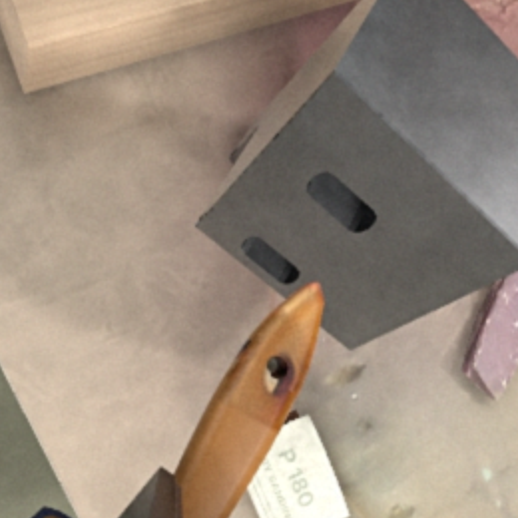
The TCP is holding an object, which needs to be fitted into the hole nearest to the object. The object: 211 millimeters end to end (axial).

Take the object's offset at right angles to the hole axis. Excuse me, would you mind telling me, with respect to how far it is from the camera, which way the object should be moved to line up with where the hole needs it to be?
Farther from the camera
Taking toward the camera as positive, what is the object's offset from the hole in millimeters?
1.9 mm
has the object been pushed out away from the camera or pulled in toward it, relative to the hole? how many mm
pulled in toward the camera, 1.9 mm
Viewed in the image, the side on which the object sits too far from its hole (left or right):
Right
